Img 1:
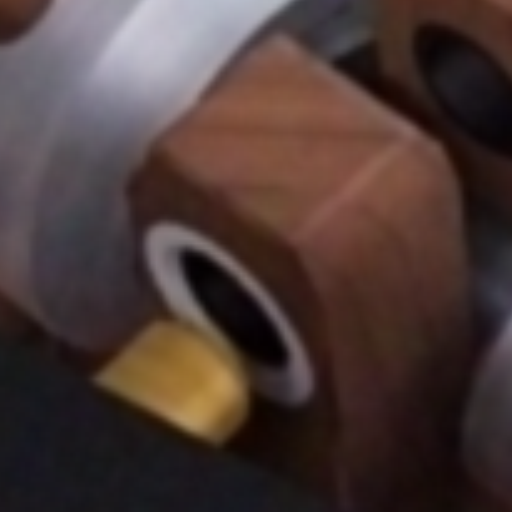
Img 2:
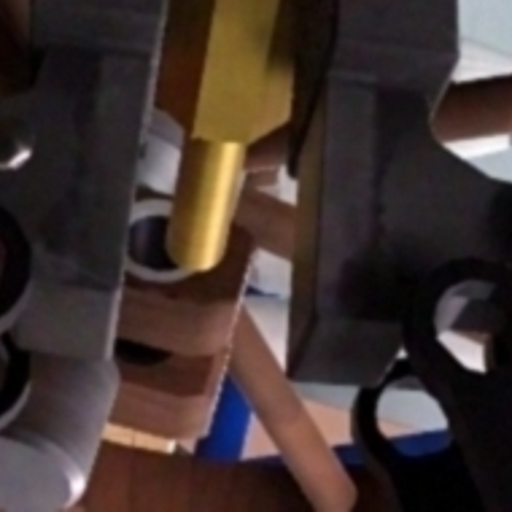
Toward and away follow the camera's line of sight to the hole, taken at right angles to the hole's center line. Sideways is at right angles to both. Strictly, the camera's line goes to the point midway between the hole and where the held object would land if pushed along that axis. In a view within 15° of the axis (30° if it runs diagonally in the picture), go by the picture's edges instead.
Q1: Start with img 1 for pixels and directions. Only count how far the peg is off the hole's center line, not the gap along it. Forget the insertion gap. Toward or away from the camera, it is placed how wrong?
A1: Too much toward the camera
